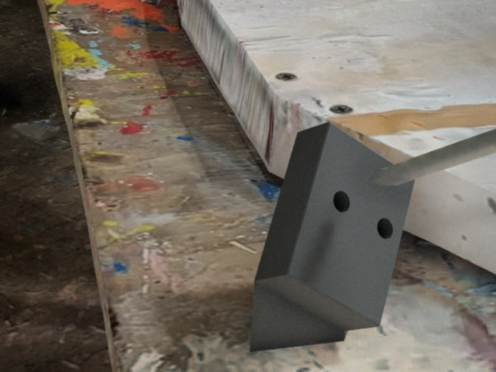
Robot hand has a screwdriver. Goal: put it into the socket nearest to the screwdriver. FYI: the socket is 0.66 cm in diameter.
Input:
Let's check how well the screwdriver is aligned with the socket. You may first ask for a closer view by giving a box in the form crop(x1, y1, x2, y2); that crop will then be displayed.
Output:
crop(330, 110, 470, 250)
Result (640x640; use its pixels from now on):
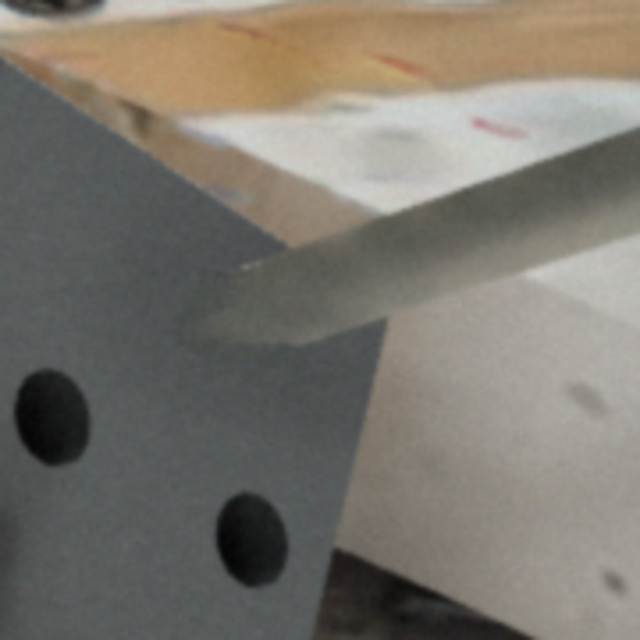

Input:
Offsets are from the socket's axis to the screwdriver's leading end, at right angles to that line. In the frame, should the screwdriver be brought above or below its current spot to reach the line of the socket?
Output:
Below

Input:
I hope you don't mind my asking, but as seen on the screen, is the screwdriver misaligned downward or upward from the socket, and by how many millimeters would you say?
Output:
Upward, 3.1 mm

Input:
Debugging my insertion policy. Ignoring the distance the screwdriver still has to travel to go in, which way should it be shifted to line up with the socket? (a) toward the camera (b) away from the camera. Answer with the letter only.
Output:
a

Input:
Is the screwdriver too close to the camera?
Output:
No.

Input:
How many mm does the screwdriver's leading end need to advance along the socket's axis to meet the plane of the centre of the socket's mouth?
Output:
11.6 mm

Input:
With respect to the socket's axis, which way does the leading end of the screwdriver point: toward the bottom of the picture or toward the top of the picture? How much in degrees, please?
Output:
2.5 deg down

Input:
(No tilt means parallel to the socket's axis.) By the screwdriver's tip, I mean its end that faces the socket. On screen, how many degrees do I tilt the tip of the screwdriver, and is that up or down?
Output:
2.5°, up

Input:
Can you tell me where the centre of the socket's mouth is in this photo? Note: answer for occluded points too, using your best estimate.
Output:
[52, 417]

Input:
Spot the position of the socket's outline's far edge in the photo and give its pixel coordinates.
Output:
[88, 408]

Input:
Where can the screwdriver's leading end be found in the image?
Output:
[184, 334]

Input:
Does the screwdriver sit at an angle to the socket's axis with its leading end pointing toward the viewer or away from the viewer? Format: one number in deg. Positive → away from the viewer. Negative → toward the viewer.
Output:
3.7

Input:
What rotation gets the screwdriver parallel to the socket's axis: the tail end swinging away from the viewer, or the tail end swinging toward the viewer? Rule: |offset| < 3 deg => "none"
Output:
Away

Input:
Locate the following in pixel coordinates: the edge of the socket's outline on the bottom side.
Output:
[65, 466]

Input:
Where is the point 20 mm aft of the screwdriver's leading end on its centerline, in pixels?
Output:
[388, 265]

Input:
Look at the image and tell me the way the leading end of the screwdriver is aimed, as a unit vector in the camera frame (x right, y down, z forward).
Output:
[-0.54, 0.21, 0.82]

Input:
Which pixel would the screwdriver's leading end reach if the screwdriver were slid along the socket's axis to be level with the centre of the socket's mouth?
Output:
[65, 365]

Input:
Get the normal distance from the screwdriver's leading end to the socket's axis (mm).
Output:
3.9
